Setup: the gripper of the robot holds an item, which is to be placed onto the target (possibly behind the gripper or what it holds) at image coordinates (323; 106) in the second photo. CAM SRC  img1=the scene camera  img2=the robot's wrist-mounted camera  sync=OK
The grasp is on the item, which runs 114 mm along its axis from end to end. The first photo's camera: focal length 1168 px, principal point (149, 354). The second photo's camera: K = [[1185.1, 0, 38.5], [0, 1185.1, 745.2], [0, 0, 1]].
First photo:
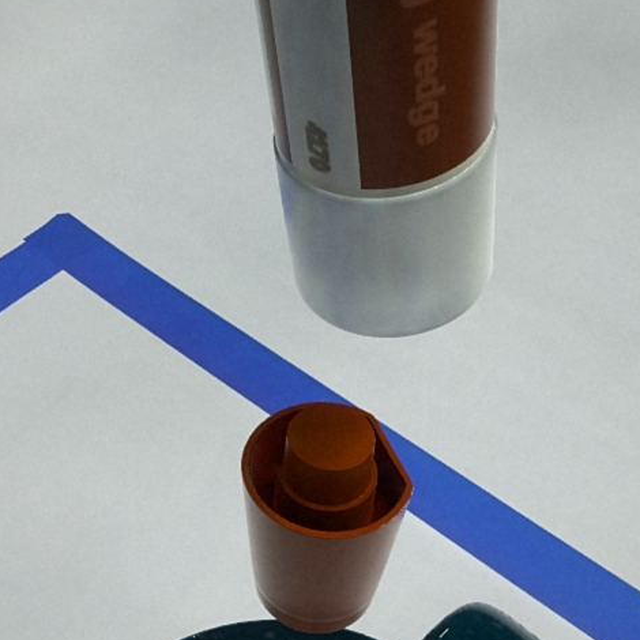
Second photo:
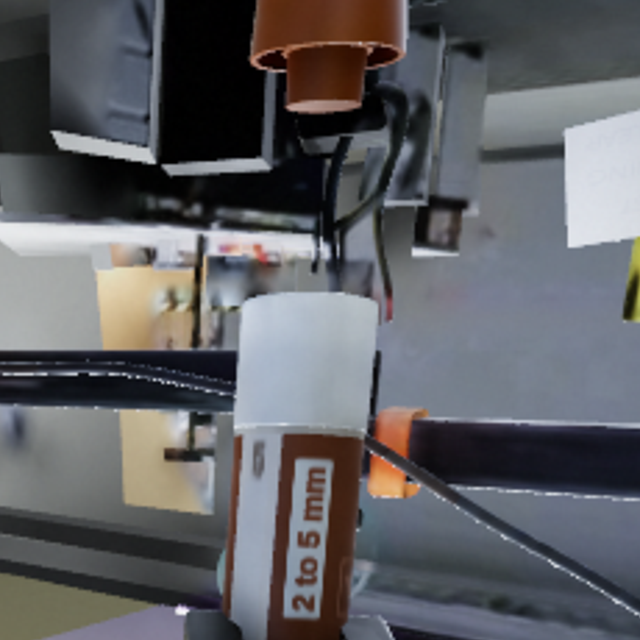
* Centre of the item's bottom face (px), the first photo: (391, 264)
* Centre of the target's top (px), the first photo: (330, 435)
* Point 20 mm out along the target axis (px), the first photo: (346, 297)
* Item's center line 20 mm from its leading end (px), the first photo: (380, 89)
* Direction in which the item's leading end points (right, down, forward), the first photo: [0.20, 0.63, 0.75]
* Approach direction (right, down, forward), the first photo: [0.04, 0.69, 0.72]
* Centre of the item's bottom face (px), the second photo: (309, 304)
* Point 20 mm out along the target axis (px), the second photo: (311, 279)
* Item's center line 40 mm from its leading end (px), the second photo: (285, 604)
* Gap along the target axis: 2.3 cm
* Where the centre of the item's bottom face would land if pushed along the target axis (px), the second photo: (323, 111)
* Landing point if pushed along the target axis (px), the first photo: (366, 426)
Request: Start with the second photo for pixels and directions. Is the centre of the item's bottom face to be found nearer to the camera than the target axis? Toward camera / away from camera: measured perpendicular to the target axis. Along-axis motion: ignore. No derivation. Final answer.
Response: No
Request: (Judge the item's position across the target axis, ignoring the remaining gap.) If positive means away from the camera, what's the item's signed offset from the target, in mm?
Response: +4 mm
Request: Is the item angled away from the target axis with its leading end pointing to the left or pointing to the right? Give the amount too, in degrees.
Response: Right, 1°
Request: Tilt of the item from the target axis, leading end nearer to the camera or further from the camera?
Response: Further
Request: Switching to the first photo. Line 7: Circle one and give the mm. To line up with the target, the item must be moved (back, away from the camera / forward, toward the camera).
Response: Forward, toward the camera, 2 mm
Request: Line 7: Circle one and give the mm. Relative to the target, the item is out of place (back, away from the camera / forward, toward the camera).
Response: Back, away from the camera, 2 mm
